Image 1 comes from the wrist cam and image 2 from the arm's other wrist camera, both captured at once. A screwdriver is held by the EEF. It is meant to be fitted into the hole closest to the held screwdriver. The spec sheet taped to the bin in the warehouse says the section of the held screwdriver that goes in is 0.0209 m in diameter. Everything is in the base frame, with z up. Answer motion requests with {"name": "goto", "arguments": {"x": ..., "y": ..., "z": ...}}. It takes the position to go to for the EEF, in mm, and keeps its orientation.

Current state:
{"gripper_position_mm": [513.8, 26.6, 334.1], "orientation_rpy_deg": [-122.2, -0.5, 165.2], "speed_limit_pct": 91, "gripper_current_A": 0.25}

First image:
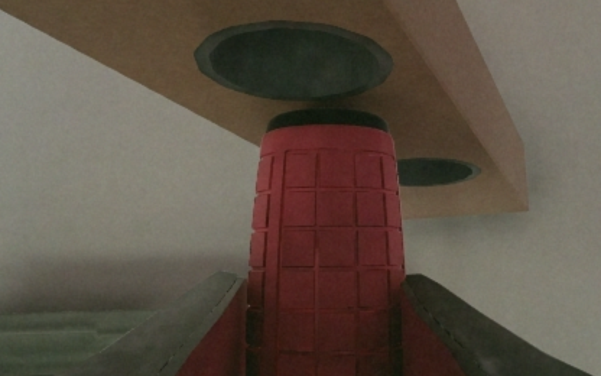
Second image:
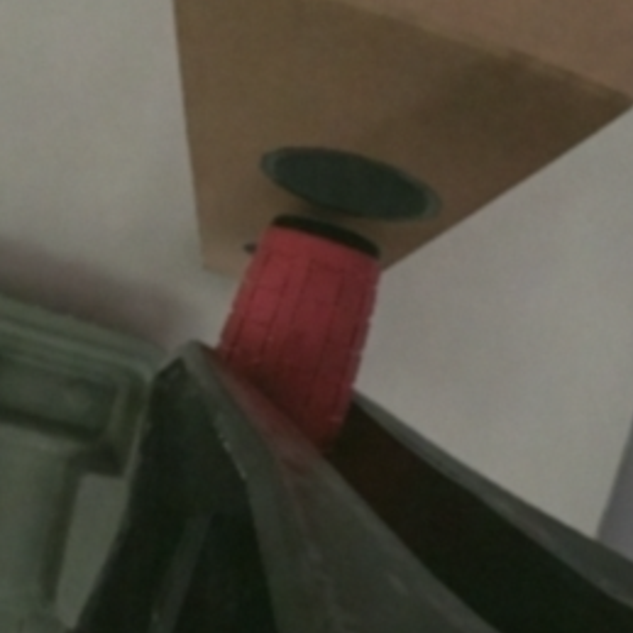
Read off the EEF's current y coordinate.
26.6
